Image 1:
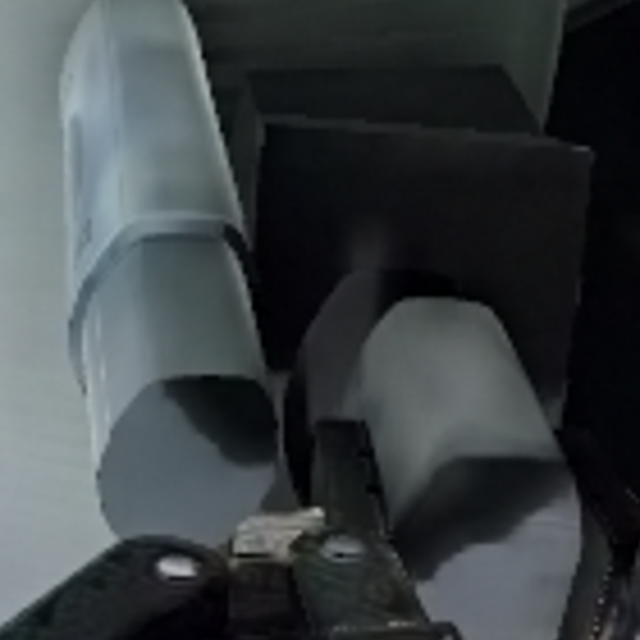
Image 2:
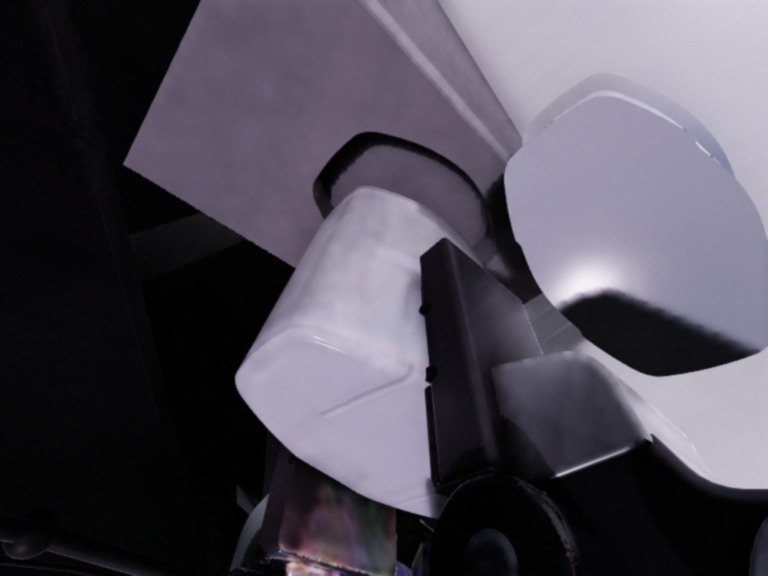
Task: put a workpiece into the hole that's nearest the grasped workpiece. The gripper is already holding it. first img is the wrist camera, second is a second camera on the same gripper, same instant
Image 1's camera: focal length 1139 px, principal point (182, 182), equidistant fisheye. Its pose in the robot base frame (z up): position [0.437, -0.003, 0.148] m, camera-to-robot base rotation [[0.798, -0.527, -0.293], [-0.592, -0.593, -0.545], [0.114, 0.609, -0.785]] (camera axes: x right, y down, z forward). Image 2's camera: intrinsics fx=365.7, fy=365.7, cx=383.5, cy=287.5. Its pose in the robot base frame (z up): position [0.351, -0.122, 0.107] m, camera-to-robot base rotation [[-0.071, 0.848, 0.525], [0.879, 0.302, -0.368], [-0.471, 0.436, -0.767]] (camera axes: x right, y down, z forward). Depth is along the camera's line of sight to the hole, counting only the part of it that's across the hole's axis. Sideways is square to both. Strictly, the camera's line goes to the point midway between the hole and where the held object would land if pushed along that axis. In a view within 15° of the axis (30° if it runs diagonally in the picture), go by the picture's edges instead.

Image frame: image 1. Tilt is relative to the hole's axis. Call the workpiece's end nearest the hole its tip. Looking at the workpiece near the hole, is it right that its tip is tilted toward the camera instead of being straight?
Yes
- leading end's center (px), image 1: (422, 426)
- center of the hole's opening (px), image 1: (386, 413)
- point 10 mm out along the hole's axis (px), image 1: (393, 431)
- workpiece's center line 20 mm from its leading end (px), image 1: (441, 493)
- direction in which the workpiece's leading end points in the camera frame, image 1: [0.03, -0.32, 0.95]
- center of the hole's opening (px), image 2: (411, 224)
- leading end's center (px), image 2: (410, 271)
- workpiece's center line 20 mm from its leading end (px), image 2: (402, 326)
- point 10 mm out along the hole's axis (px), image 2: (415, 247)
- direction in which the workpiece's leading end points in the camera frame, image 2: [0.14, -0.58, 0.80]
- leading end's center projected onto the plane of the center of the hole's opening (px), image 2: (406, 239)
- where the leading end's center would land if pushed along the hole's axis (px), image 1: (410, 402)
